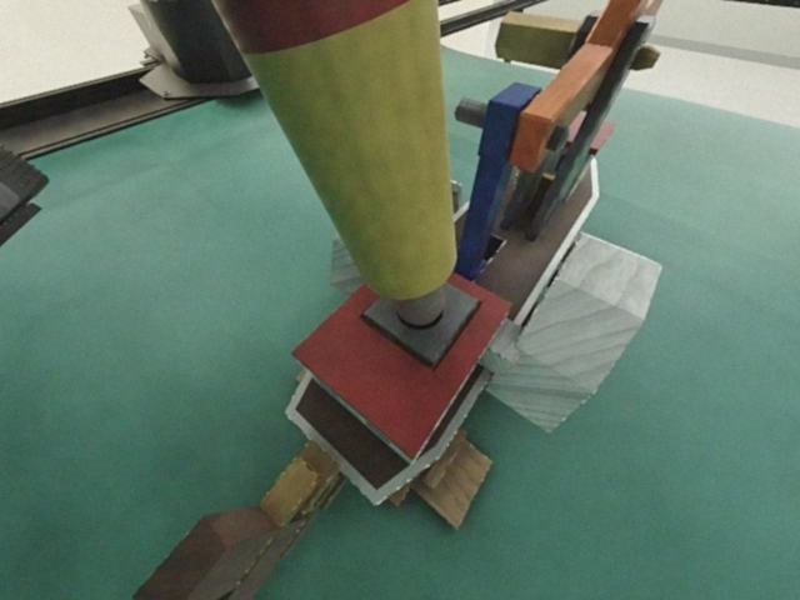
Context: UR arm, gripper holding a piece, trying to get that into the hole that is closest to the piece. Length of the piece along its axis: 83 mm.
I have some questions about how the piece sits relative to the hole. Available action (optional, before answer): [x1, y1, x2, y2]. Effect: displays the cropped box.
[290, 130, 580, 420]
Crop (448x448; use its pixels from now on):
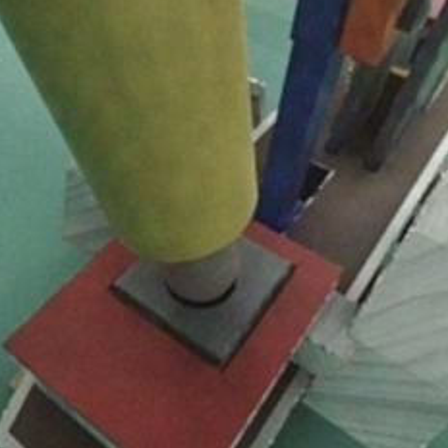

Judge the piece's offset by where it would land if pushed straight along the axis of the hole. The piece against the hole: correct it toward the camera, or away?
away

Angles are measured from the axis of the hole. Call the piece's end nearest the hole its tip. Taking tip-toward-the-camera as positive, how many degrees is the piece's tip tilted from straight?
-1.8 degrees

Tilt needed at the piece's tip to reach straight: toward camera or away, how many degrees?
Toward, 1.8°

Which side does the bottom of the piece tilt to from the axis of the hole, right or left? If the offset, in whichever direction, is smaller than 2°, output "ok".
right

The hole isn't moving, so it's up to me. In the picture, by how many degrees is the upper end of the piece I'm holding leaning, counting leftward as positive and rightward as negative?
11.2°

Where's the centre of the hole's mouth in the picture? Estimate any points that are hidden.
[200, 276]

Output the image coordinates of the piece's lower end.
[203, 274]

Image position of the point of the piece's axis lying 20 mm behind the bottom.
[182, 205]

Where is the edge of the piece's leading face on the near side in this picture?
[200, 304]

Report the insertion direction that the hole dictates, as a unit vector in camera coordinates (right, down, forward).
[0.02, 0.56, 0.83]

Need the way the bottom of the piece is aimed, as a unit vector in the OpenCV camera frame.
[0.22, 0.54, 0.81]

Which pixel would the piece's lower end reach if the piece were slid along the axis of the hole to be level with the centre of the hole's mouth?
[202, 284]

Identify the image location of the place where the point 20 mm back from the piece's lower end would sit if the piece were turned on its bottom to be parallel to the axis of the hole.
[208, 202]
